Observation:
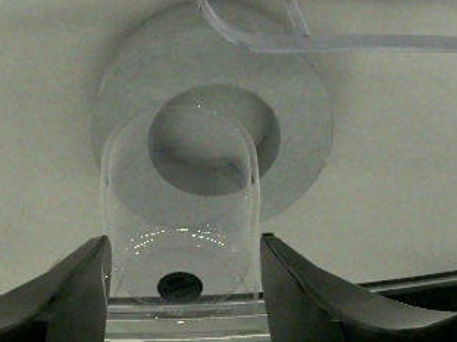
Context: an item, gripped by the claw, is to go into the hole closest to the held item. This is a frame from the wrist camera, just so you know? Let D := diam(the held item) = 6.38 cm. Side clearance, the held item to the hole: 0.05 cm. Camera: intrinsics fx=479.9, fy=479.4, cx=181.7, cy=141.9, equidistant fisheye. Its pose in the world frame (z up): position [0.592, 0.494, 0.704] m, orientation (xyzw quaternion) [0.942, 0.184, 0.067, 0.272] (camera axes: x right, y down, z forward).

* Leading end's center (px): [179, 169]
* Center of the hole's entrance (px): [214, 144]
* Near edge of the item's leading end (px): [170, 97]
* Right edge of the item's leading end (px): [257, 161]
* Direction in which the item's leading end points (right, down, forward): [-0.01, -0.48, 0.88]
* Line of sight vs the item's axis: 31.8°
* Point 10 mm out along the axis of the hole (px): [216, 155]
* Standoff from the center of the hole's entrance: 35.7 mm
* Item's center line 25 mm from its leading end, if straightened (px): [181, 209]
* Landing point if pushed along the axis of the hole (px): [177, 124]
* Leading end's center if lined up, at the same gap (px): [221, 189]
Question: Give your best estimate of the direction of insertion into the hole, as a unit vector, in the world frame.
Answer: [0.00, 0.00, -1.00]
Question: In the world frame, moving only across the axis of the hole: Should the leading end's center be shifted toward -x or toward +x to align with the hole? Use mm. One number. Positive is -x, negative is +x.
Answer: -20.7
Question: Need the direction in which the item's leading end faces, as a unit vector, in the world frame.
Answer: [0.04, -0.06, -1.00]
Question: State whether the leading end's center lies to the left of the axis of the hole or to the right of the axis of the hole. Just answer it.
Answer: Left
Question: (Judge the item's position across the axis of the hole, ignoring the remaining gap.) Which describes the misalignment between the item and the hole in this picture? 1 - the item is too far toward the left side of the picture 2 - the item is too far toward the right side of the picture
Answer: 1
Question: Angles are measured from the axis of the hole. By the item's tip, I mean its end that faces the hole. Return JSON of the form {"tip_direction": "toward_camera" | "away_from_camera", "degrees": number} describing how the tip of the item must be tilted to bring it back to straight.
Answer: {"tip_direction": "toward_camera", "degrees": 4.0}
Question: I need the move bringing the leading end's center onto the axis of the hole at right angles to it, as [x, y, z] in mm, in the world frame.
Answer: [20.7, -3.4, 0.0]
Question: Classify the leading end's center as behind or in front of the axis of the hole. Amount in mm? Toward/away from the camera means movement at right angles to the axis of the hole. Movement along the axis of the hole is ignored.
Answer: In front, 12.8 mm
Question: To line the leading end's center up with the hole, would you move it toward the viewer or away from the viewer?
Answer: Away
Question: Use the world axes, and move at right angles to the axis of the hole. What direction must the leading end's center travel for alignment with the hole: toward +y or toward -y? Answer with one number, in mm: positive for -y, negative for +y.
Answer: 3.4
